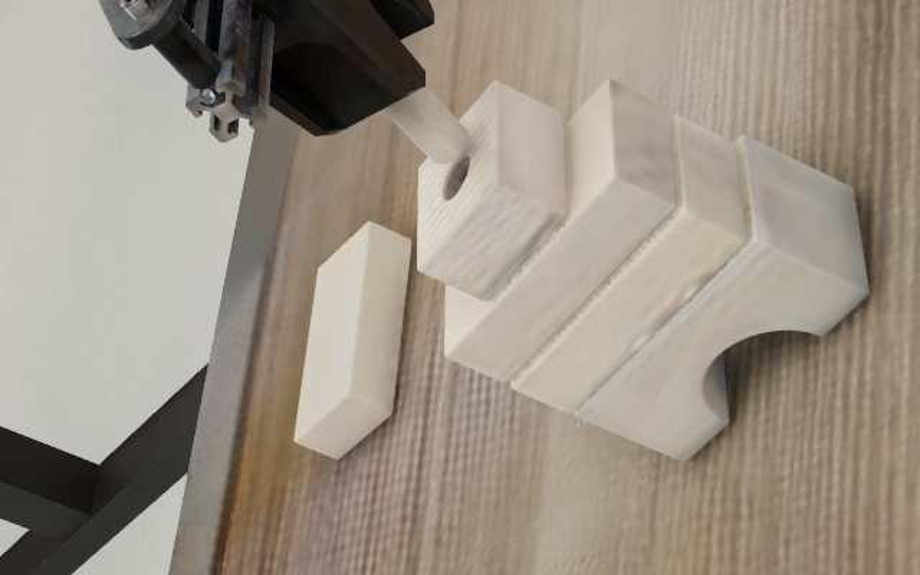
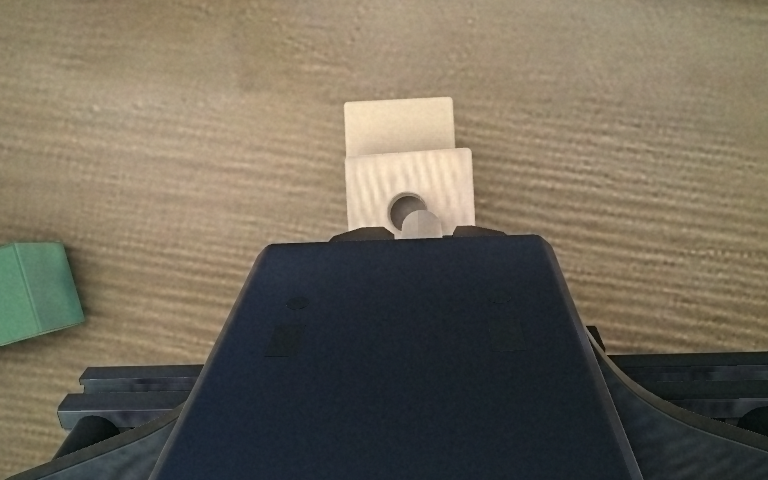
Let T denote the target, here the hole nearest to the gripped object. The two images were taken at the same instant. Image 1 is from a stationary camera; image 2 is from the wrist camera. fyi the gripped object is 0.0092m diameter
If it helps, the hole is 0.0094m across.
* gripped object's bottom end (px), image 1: (451, 146)
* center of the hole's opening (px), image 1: (455, 177)
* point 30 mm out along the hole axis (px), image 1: (323, 115)
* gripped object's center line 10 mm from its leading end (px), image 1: (421, 115)
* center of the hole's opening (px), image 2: (407, 212)
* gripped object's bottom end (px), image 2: (421, 227)
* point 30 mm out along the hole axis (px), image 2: (403, 206)
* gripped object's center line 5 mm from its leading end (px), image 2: (421, 235)
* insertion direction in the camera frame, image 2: [0.06, 0.00, 1.00]
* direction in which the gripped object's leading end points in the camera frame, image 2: [0.05, -0.37, 0.93]
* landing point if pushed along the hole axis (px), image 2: (421, 228)
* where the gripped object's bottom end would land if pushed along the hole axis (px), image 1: (465, 153)
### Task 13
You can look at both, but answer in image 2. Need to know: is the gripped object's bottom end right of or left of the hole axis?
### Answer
right
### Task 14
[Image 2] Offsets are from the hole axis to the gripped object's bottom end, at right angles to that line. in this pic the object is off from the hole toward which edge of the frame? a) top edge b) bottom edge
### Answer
b
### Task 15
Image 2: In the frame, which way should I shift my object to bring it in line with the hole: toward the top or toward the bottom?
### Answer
top
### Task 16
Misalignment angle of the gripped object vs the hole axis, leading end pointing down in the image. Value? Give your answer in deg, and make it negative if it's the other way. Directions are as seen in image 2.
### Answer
-21.9
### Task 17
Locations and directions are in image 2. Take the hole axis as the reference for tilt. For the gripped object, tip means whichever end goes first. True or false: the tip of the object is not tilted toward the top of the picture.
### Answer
False
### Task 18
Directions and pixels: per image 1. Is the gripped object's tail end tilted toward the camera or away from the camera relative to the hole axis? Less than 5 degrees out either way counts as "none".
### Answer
toward
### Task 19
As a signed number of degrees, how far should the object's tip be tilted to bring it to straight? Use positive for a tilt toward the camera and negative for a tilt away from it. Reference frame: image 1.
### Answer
+14.6°
